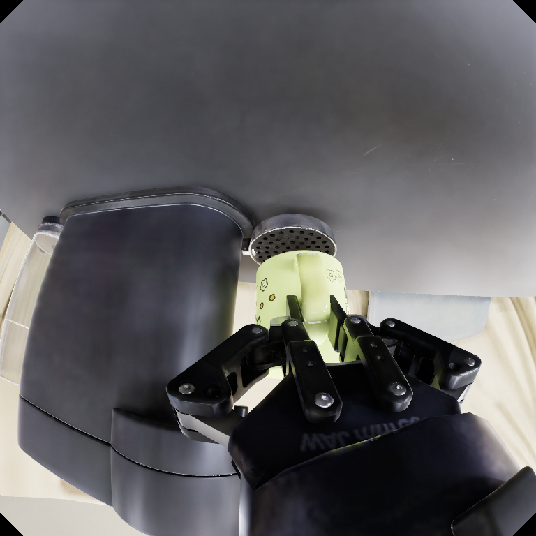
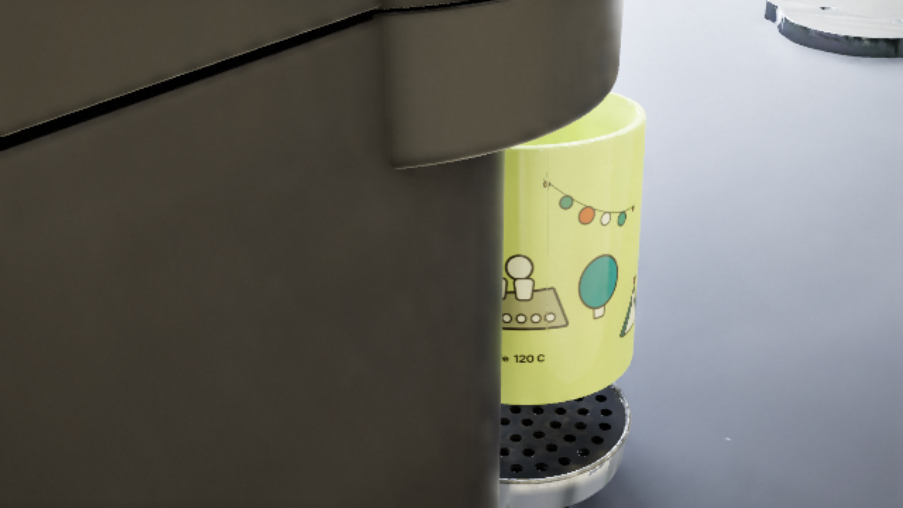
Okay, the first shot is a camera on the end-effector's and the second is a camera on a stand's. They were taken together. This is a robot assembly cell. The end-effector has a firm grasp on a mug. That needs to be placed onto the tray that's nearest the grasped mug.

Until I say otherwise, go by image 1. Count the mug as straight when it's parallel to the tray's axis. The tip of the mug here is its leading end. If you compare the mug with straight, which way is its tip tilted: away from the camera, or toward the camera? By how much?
Away from the camera, 4 degrees
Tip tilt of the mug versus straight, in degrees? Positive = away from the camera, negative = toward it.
+4°
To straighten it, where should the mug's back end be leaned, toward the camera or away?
It should be leaned away from the camera.
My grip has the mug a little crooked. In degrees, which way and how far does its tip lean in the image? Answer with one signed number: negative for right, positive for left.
4°
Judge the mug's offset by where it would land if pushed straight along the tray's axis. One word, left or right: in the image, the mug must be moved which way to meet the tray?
left
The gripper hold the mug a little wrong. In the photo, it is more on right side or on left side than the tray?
Right side
